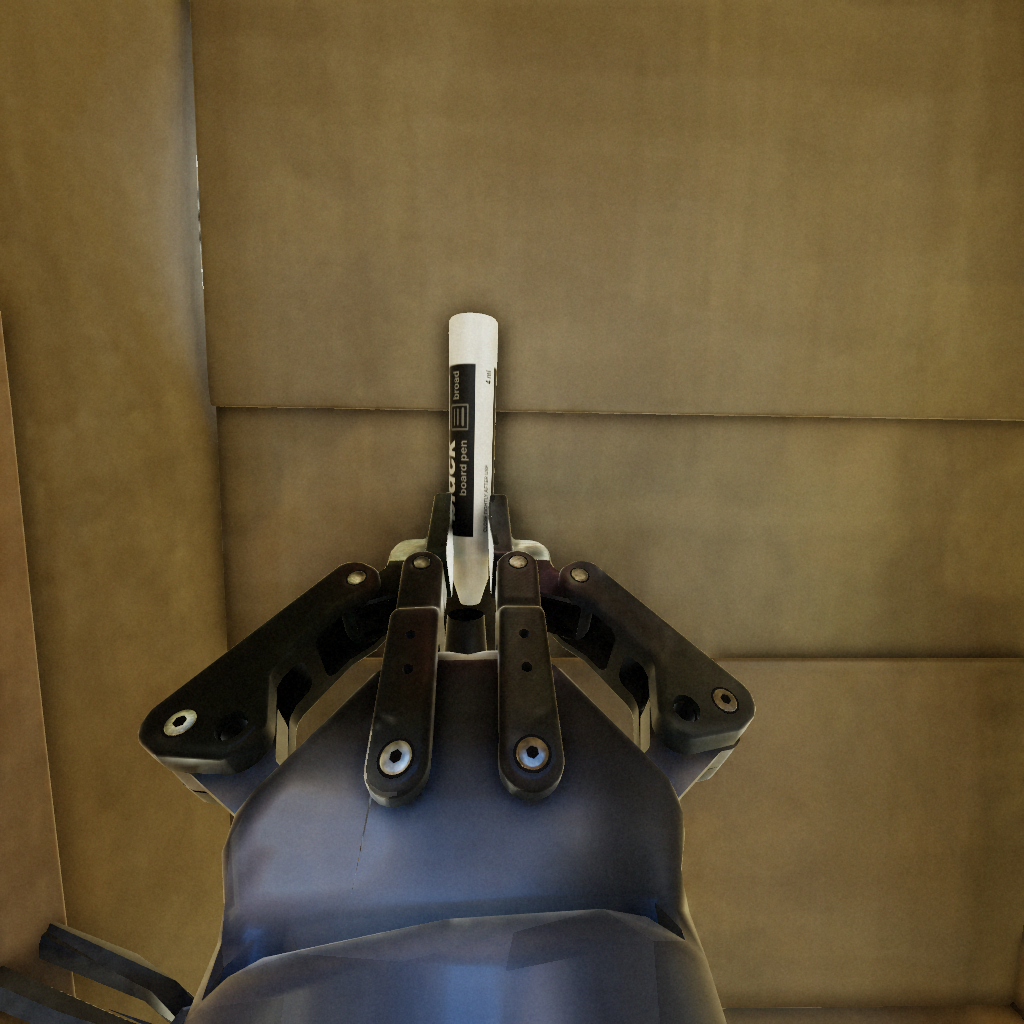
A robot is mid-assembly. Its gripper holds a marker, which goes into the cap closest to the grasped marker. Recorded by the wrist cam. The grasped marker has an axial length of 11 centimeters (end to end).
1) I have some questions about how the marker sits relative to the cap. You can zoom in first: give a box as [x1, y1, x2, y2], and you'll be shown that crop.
[370, 490, 540, 660]
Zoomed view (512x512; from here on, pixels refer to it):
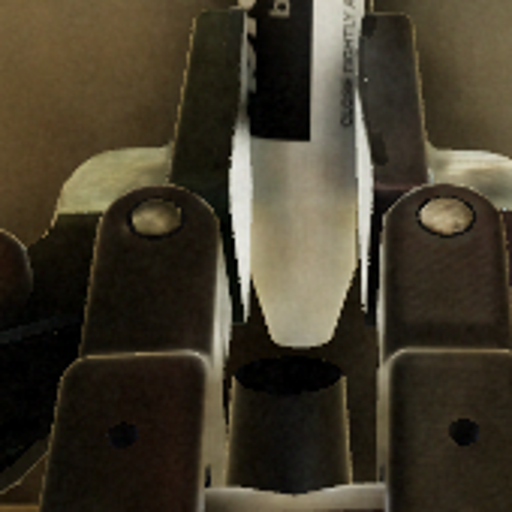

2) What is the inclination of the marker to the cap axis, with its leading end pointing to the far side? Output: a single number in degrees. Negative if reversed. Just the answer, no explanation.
+1

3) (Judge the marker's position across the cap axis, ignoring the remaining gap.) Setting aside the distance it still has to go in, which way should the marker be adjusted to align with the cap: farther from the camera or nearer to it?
Nearer

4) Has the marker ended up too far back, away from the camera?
Yes

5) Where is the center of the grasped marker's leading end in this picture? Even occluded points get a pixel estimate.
(301, 337)

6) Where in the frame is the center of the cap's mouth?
(288, 376)

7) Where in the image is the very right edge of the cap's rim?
(342, 375)

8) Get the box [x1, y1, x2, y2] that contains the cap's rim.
[234, 359, 341, 396]

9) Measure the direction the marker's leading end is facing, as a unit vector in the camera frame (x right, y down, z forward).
[-0.02, 0.99, 0.12]

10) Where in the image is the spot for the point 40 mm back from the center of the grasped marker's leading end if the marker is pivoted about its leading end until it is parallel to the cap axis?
(303, 44)

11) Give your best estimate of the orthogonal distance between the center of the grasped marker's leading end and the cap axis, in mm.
2.9 mm
